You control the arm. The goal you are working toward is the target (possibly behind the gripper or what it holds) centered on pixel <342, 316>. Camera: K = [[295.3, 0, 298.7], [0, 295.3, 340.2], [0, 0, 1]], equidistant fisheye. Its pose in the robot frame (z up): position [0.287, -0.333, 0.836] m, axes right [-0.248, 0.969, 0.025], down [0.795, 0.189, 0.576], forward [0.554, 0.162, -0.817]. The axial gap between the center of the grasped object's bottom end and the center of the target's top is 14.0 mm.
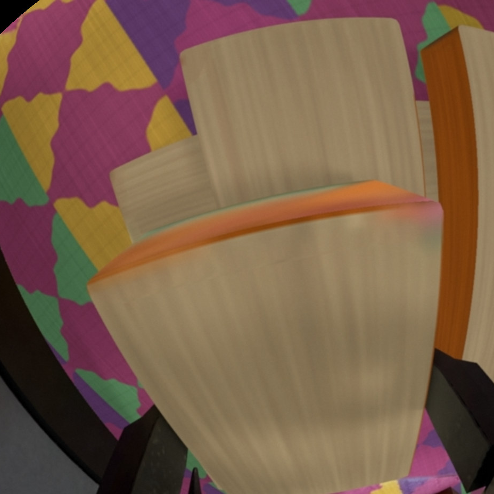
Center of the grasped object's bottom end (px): (291, 342)
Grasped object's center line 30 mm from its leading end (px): (297, 399)
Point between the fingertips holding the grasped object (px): (292, 352)
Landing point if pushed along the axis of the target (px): (291, 322)
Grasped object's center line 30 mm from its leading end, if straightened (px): (292, 398)
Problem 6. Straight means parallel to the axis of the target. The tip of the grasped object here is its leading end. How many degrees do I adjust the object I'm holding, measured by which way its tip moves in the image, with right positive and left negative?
3°
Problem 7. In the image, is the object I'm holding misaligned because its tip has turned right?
No
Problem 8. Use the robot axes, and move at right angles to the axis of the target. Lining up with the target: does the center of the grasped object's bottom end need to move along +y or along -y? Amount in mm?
+y, 20.2 mm
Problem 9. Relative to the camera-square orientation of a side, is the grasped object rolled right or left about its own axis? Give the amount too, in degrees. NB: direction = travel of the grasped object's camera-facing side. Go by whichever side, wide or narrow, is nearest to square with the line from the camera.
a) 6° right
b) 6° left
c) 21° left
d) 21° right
b
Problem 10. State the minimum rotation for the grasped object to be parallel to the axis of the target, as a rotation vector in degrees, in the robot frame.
[3, 0, 0]
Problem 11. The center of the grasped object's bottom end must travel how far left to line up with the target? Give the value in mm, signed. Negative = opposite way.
-21.8
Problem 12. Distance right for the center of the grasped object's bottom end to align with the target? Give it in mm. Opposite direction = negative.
21.8
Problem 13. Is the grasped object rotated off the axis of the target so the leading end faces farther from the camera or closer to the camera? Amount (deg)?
Closer, 1°
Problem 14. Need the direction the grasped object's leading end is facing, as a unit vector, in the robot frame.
[0.00, -0.06, -1.00]
